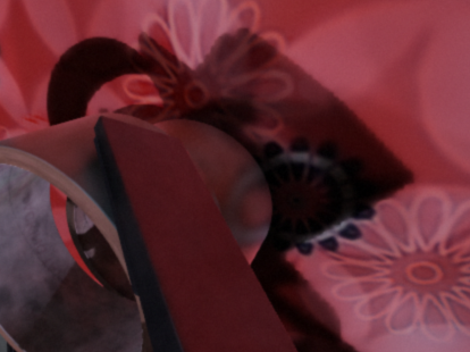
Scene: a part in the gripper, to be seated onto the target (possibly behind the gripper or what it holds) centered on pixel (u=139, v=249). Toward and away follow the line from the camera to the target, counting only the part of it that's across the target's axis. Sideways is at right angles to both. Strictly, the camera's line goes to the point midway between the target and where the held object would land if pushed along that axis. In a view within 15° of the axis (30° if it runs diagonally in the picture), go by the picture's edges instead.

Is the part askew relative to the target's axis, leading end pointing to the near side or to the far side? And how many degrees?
far side, 6.0°
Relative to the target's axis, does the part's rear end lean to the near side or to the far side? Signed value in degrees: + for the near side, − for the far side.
6.0
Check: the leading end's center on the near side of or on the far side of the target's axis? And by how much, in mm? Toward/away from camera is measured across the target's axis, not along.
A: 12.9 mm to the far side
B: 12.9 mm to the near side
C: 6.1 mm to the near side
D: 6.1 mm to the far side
B
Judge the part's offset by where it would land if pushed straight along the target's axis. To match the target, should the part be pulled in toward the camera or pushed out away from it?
Pushed out
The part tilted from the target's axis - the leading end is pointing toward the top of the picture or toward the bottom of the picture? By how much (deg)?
down, 3.1°
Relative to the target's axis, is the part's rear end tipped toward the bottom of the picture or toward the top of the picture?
up
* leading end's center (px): [119, 223]
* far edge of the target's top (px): [99, 283]
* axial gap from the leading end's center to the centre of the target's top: 9.1 mm
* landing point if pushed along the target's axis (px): [132, 212]
